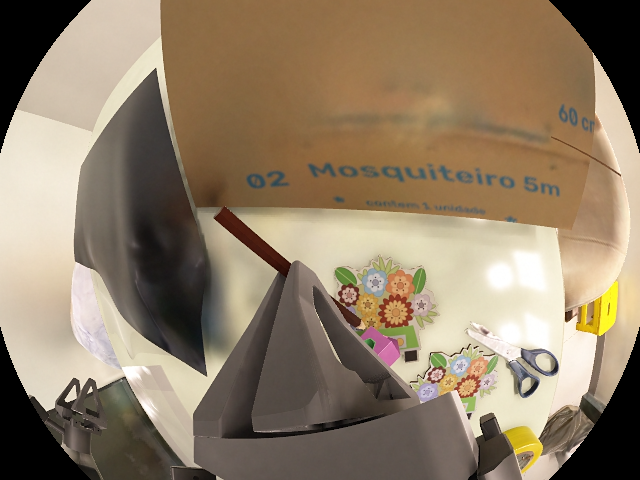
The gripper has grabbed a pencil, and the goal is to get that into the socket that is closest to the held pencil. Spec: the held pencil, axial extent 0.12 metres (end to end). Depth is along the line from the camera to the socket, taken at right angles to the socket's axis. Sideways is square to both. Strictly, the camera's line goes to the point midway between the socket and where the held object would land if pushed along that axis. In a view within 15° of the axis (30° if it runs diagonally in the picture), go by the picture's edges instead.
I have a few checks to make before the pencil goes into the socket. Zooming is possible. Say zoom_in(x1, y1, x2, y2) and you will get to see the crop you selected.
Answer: zoom_in(340, 270, 440, 370)
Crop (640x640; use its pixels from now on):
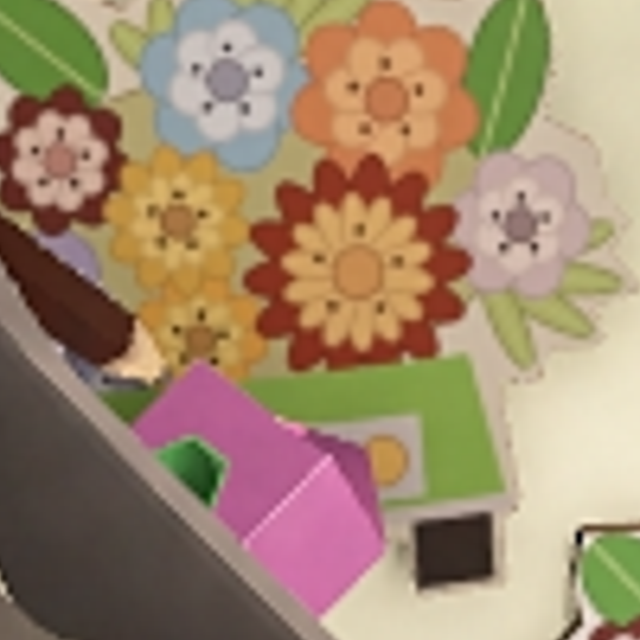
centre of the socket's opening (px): (177, 483)
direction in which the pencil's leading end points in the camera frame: [0.60, 0.61, 0.52]
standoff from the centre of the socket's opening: 0.0220 m
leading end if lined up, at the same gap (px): (109, 399)

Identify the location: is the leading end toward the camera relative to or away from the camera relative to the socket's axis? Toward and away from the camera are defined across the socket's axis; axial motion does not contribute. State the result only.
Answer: toward

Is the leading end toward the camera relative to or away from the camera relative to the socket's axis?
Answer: toward

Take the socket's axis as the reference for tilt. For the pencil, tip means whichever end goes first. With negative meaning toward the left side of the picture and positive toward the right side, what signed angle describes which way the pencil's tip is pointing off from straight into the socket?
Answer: +10°

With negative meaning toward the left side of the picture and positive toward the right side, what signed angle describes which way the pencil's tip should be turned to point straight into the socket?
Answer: -10°

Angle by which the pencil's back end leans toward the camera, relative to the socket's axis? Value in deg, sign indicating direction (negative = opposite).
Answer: 2
